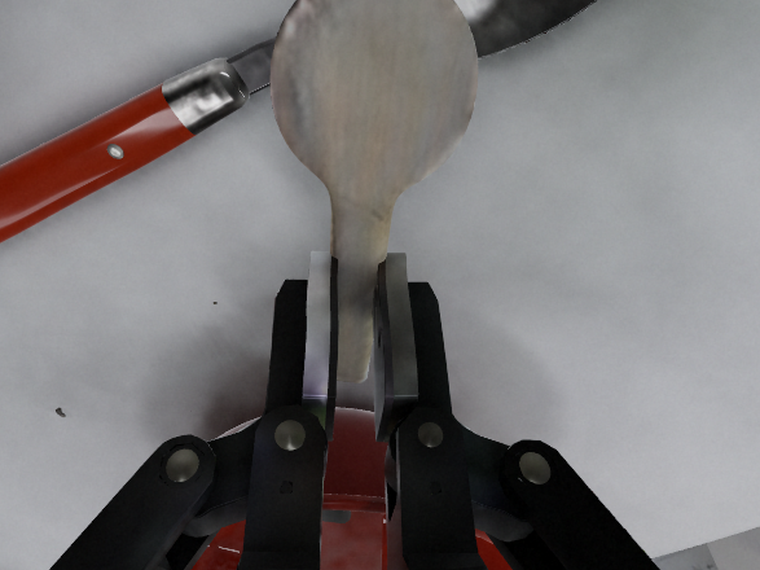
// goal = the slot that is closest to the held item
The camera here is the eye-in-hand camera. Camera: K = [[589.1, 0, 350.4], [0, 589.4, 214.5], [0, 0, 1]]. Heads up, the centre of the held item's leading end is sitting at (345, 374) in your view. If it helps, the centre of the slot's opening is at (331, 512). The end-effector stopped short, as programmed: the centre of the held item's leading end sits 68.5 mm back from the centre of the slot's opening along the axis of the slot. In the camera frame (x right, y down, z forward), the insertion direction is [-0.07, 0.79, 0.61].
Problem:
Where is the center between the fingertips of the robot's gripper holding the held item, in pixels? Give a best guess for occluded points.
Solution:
(354, 269)
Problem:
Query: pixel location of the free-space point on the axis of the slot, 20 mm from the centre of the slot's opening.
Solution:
(333, 484)
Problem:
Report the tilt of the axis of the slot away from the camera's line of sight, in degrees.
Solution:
25.7°
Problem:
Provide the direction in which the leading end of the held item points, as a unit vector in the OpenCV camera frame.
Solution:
[-0.05, 0.64, 0.77]
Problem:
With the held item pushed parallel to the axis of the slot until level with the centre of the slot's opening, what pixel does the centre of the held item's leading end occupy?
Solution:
(334, 488)
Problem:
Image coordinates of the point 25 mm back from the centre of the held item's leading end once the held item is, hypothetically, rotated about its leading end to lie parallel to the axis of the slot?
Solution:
(350, 319)
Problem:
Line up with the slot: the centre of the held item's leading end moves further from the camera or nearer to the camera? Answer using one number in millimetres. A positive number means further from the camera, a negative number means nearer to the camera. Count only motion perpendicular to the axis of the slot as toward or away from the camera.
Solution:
-9
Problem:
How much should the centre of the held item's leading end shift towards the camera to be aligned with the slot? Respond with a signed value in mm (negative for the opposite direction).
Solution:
9
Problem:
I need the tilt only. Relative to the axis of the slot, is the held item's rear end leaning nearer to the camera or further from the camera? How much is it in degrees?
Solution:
nearer, 12.6°
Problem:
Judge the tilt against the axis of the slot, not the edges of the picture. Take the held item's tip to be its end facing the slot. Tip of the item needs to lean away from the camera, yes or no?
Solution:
No
